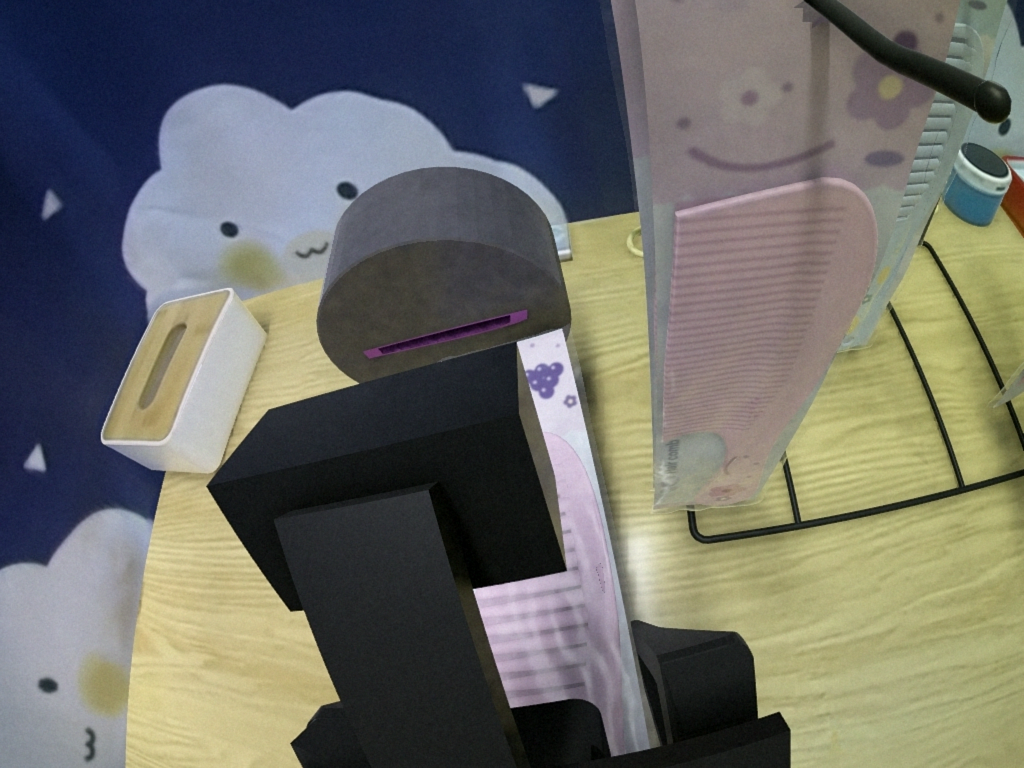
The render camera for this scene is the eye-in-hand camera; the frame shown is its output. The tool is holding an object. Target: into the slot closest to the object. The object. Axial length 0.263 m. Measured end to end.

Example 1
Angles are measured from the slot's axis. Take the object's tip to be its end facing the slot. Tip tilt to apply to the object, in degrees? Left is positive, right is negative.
-3°
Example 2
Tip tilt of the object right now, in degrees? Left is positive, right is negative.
+3°
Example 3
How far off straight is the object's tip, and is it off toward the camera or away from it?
3°, toward the camera
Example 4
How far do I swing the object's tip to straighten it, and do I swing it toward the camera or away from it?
3°, away from the camera
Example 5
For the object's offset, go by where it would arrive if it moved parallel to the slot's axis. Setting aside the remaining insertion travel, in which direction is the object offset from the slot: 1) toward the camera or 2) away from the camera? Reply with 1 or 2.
1
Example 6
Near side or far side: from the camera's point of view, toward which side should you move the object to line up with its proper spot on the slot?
Far side
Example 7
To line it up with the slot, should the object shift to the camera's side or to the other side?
the other side
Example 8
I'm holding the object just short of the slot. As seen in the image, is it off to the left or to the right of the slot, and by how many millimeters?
To the right, 26.2 mm
